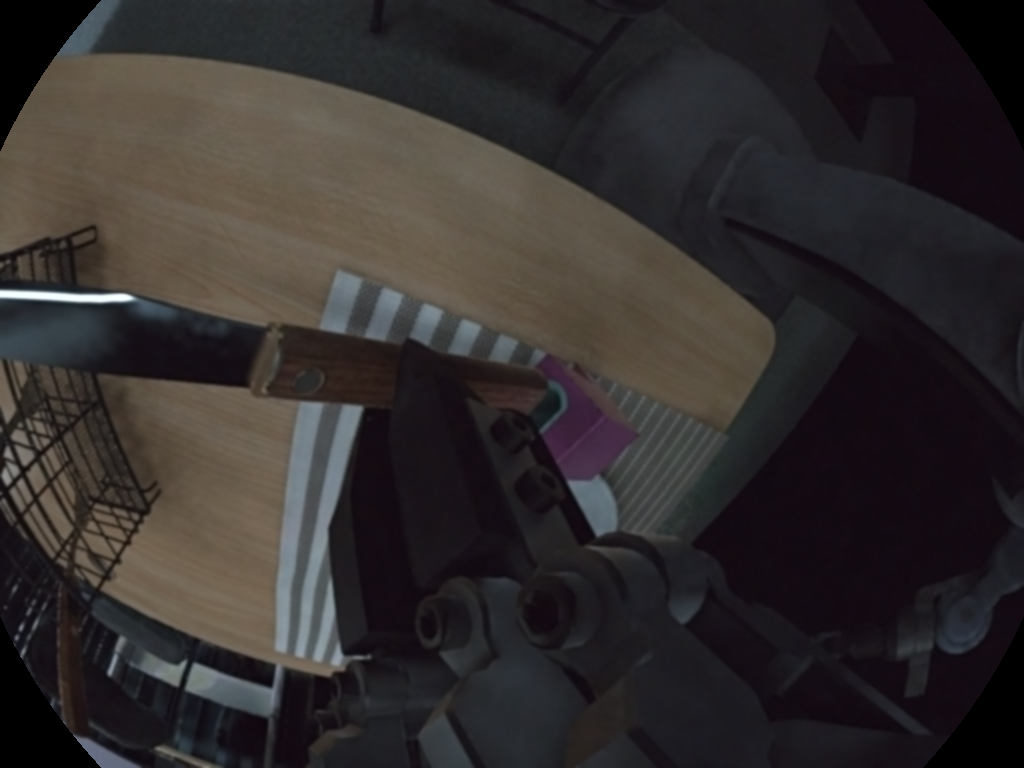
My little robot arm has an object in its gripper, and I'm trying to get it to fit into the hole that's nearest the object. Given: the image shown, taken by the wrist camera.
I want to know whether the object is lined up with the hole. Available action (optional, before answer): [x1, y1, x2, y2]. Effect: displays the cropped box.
[440, 330, 580, 470]
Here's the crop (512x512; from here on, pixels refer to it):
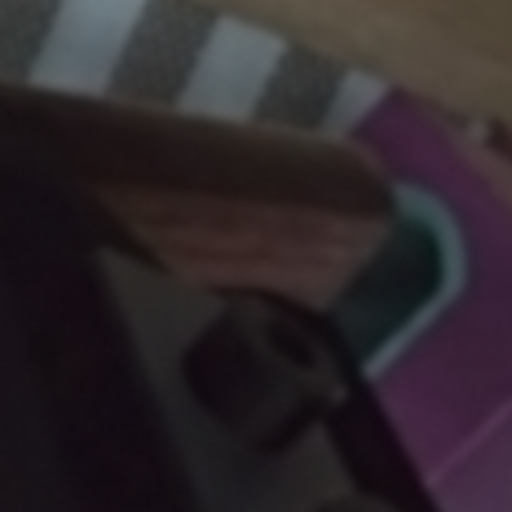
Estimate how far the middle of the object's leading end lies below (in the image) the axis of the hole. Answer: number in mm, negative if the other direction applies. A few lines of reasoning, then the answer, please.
Leading end at [327, 230], hole at [359, 291]
Gap along the axis ≈ 8.9 mm
Pushed straight in, it lands at [367, 248]
Its miss has a component of 42.1 px toward the top of the picture
Scale that way ≈ 9.47 px/mm
Offset = 42.1 / 9.47 = 4.4 mm
So: -4.4
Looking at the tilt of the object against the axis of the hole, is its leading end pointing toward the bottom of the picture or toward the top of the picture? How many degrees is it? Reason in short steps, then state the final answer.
Leading end at [327, 230]
30 mm back along its center line: [153, 207]
If it were straight, that would be at [153, 152]
The difference has a component of 51.5 px toward the bottom of the picture
At about 12.06 px/mm, that's 51.5 / 12.06 = 4.3 mm
Its rear end leans asin(4.3 / 30) = 8° that way, so its leading end points toward the top of the picture
So: up, 8°
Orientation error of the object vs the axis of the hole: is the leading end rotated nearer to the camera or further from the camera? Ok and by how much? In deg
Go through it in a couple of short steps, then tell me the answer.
If it were straight, the object would be seen about 32° from end-on
It's seen about 29° from end-on
Its rear end leans 32 - 29 = 3° nearer to the camera, so its leading end points further from the camera
So: further, 3°
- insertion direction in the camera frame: [0.52, 0.24, 0.82]
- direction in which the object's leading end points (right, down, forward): [0.52, 0.08, 0.85]
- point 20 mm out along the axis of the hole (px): [261, 252]
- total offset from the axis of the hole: 4.6 mm
